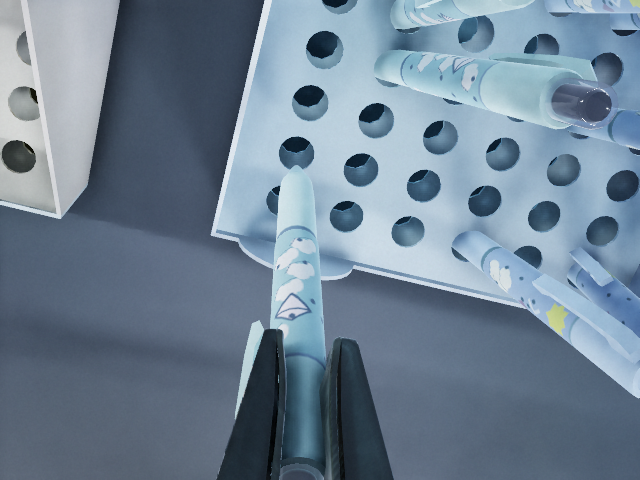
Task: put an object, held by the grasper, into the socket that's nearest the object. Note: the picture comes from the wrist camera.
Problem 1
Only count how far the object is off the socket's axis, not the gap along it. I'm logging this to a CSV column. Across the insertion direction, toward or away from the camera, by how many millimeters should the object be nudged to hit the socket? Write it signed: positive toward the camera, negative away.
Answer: 1.7
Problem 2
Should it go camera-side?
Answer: Yes.
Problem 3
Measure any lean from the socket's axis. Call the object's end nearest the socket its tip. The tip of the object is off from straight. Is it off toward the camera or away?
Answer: toward
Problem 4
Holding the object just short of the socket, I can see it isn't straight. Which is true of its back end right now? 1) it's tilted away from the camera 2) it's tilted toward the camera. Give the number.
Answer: 1
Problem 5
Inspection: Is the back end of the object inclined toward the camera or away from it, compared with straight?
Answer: The back end is inclined 6° away from the camera.
